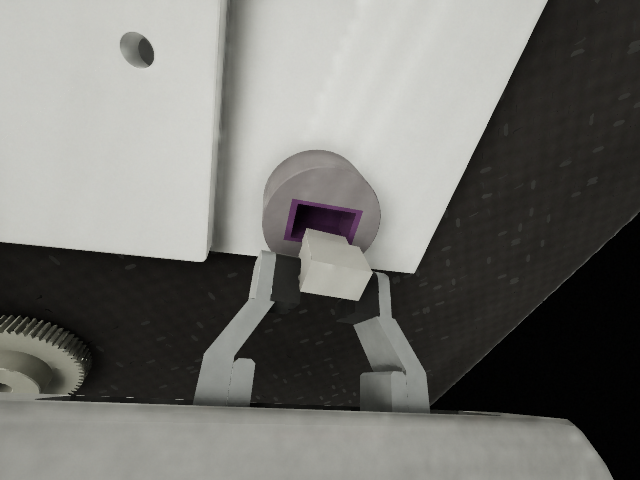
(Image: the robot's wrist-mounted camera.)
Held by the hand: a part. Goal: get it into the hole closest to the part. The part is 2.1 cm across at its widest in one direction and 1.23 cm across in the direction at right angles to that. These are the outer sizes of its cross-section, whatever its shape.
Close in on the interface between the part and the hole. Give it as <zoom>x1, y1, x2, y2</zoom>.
<zoom>240, 190, 370, 320</zoom>
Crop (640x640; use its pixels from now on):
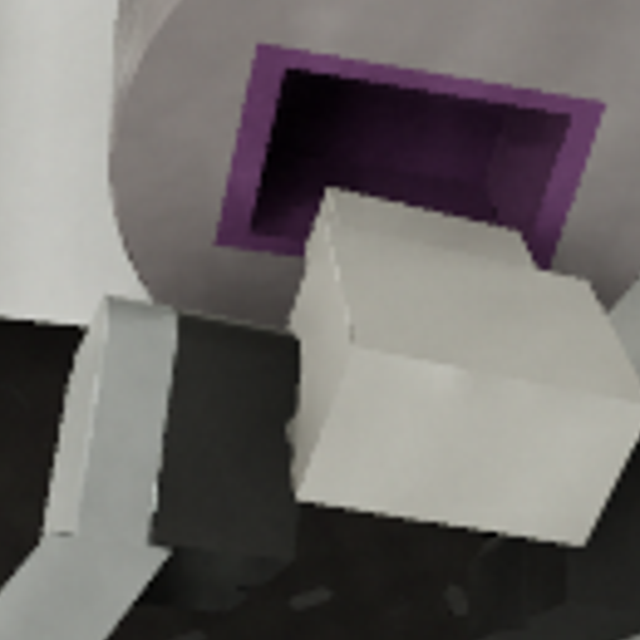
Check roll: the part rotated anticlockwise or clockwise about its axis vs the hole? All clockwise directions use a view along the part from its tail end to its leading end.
clockwise
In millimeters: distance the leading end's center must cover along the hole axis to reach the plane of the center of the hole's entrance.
3.0 mm
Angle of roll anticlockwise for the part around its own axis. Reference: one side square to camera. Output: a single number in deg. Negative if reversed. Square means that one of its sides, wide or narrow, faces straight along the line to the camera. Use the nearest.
-35
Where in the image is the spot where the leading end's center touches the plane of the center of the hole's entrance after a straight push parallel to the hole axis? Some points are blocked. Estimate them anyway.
(403, 233)
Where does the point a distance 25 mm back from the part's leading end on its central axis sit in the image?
(473, 444)
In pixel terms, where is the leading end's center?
(409, 252)
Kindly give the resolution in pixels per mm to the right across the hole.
12.4
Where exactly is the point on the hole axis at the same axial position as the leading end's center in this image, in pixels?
(415, 192)
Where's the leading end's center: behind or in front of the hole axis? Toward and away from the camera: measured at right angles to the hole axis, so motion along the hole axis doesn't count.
behind
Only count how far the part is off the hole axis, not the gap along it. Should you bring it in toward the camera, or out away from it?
In toward the camera
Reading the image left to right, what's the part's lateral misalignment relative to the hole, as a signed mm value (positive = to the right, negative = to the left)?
-1.9 mm
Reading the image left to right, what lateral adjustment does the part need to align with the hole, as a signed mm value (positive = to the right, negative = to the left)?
+1.9 mm
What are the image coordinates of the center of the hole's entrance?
(409, 174)
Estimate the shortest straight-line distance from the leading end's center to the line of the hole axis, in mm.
5.5 mm
